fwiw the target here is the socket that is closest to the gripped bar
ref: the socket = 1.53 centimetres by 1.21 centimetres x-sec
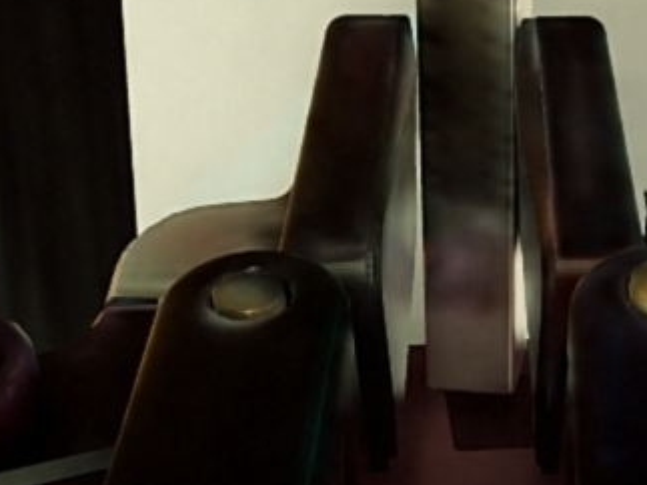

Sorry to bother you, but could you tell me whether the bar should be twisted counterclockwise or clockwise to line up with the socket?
Counterclockwise

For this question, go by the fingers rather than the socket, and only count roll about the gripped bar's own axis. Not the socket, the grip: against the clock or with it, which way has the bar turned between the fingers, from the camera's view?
with

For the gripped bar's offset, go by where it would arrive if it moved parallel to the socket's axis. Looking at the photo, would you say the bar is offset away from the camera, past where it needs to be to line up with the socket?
Yes

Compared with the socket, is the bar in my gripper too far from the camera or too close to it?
It's too far from the camera.

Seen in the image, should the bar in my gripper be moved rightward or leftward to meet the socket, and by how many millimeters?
Rightward, 3.1 mm
